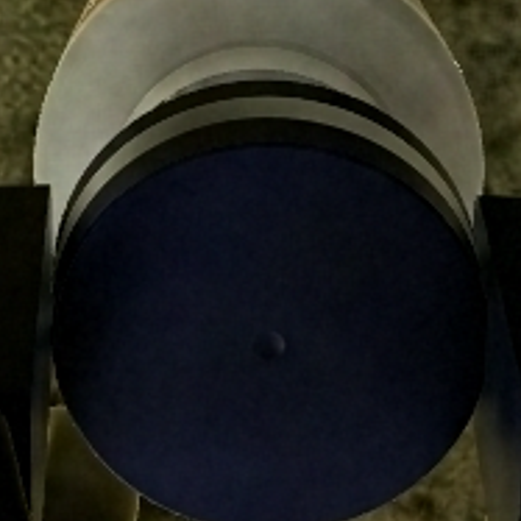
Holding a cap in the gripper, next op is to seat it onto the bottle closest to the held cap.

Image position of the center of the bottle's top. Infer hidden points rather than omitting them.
x=259, y=224

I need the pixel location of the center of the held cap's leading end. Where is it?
x=264, y=273

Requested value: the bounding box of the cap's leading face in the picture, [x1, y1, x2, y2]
[55, 78, 476, 456]

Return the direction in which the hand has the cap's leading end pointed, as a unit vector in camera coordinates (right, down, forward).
[0.04, -0.28, 0.96]

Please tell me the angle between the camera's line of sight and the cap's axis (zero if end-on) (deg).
28

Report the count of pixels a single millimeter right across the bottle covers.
10.1

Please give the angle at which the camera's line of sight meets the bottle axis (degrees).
16

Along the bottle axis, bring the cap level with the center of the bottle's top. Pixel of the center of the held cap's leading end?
x=262, y=247

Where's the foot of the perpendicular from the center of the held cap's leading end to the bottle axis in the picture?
x=260, y=249

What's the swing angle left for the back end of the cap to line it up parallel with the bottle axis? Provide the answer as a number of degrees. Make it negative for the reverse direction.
+1

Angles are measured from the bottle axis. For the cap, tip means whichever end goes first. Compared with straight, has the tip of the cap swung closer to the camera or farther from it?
closer

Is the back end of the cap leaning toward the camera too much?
No
